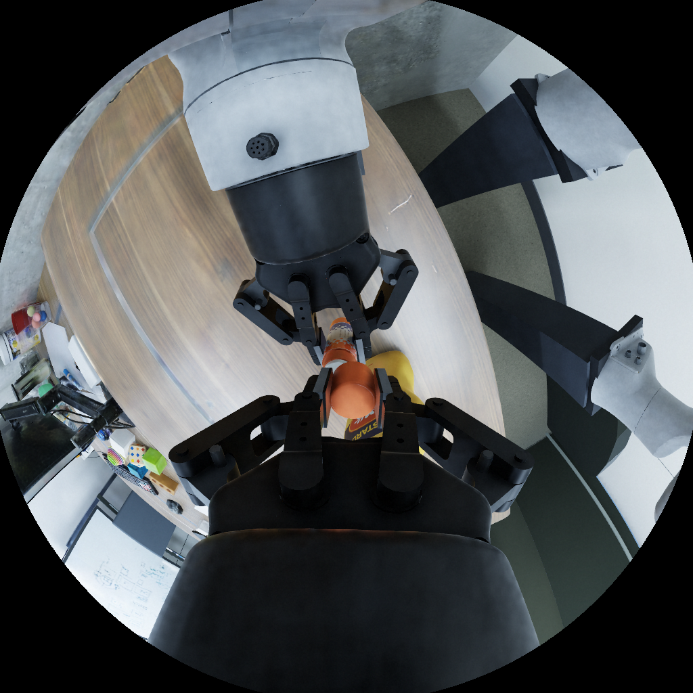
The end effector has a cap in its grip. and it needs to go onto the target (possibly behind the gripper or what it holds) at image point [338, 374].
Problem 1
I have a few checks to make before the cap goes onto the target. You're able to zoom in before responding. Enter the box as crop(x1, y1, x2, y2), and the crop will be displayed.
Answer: crop(280, 310, 380, 410)
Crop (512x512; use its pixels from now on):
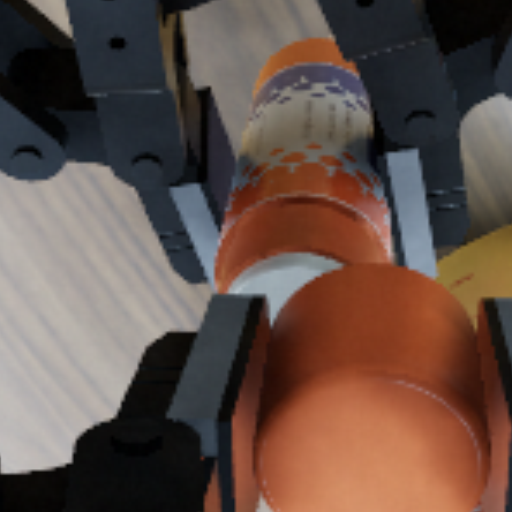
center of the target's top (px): (297, 332)

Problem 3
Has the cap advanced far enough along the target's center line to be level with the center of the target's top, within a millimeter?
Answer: no
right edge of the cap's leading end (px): (478, 361)
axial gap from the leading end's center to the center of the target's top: 16 mm
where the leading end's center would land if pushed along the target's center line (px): (372, 297)

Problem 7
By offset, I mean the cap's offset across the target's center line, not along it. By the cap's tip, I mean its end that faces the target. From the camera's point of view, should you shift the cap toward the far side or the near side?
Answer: The far side
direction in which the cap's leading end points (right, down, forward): [0.03, -0.41, 0.91]
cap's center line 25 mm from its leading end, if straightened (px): (372, 473)
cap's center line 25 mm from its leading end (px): (371, 473)
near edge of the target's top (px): (300, 261)
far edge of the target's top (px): (294, 398)
